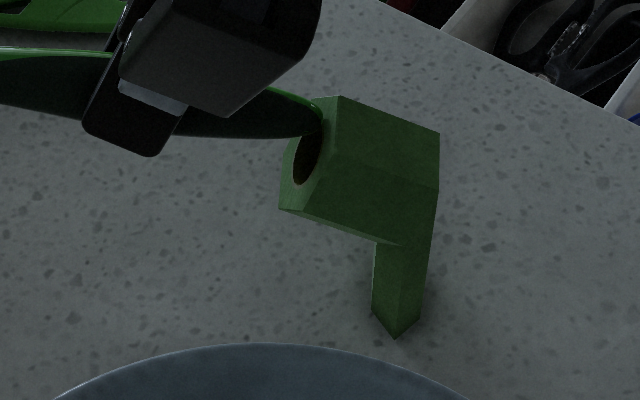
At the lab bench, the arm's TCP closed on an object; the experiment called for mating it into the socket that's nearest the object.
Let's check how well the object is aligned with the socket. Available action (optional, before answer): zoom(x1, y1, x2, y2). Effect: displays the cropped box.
zoom(230, 30, 440, 240)
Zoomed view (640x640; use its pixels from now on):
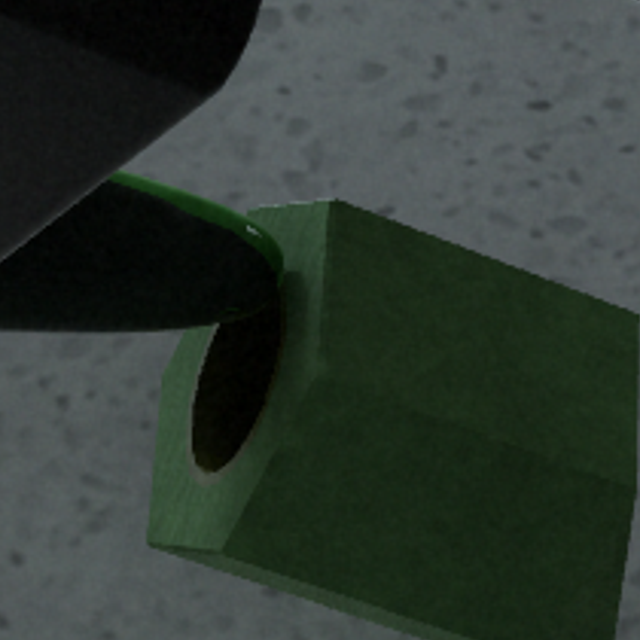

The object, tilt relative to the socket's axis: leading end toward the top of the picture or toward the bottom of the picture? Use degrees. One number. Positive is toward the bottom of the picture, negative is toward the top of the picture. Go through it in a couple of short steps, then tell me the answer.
Leading end at (283, 273)
10 mm back along its center line: (174, 259)
If it were straight, that would be at (185, 237)
The difference has a component of 23.9 px toward the bottom of the picture
At about 11.2 px/mm, that's 23.9 / 11.2 = 2.1 mm
Its rear end leans asin(2.1 / 10) = 12° that way, so its leading end points toward the top of the picture
So: -12

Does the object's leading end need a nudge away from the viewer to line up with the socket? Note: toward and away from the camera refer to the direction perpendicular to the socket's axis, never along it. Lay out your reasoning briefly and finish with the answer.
Leading end at (283, 273), socket at (235, 374)
Gap along the axis ≈ 0.5 mm
Pushed straight in, it lands at (289, 275)
Its miss has a component of 16.5 px toward the viewer
Scale that way ≈ 3.89 px/mm
Offset = 16.5 / 3.89 = 4.2 mm
So: yes

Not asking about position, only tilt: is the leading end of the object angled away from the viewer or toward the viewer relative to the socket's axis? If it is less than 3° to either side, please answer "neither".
toward
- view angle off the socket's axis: 69°
